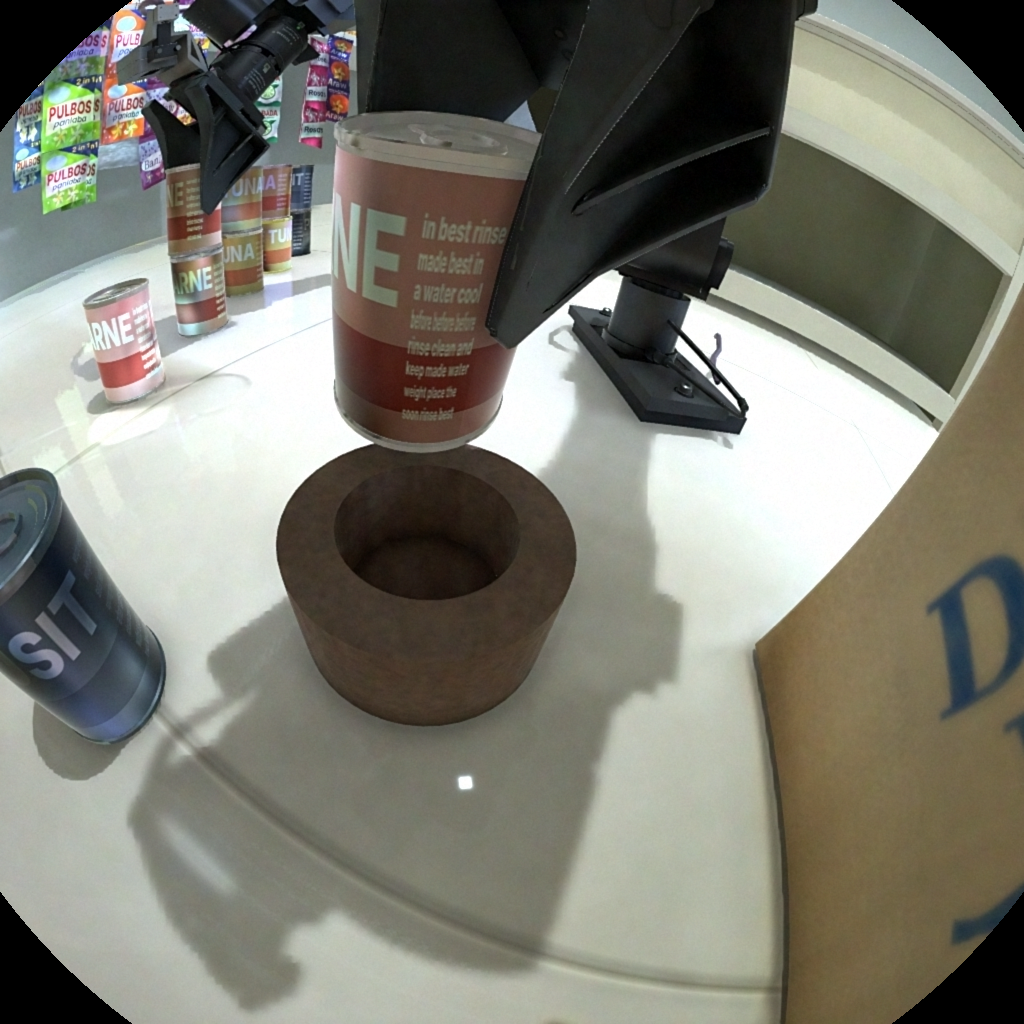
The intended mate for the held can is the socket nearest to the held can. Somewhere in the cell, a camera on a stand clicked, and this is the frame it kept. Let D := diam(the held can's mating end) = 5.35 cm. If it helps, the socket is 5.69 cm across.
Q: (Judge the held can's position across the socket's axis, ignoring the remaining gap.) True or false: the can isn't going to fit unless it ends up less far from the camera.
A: True
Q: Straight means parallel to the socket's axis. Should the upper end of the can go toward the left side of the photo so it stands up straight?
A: Yes
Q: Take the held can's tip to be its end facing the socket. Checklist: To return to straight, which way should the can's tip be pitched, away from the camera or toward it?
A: The tip should be pitched 15° toward the camera.
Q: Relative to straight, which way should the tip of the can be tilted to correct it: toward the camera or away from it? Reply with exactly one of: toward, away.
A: toward
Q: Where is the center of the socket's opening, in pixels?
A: (427, 522)
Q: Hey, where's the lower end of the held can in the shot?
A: (418, 388)
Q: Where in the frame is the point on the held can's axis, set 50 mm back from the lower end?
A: (438, 242)
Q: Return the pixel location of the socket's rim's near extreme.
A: (427, 600)
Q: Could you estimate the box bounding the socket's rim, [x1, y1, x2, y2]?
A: [333, 465, 520, 600]
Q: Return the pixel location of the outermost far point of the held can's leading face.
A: (424, 339)
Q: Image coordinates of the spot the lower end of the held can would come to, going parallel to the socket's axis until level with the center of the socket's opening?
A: (414, 460)
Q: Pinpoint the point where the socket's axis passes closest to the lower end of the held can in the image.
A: (432, 444)
